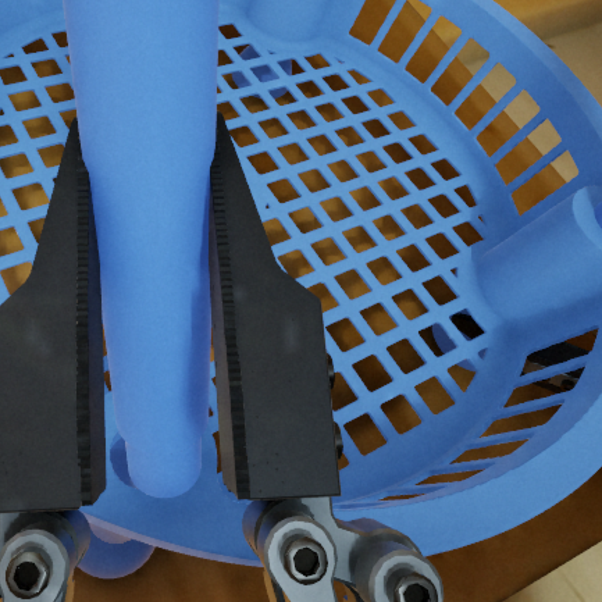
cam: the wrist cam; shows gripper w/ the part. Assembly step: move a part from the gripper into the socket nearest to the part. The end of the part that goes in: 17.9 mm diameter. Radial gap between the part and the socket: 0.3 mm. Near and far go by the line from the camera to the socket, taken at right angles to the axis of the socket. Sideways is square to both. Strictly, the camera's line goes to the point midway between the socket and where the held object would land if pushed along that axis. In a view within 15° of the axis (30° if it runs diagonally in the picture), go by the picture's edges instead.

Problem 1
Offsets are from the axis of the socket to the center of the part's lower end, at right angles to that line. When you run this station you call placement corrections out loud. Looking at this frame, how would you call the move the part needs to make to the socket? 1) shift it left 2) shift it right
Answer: 1
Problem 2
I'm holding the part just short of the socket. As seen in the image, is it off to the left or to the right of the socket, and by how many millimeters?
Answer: To the right, 5.9 mm
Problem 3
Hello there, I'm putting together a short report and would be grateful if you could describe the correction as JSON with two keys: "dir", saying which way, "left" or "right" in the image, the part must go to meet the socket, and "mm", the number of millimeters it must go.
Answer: {"dir": "left", "mm": 5.9}
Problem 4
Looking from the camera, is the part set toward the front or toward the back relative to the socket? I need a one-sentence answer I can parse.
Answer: It is set toward the front.
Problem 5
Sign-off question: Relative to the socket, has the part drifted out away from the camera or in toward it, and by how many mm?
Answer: In toward the camera, 3.1 mm
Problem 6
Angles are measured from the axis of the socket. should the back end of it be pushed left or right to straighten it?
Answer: right
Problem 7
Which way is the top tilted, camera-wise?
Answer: Away from the camera.
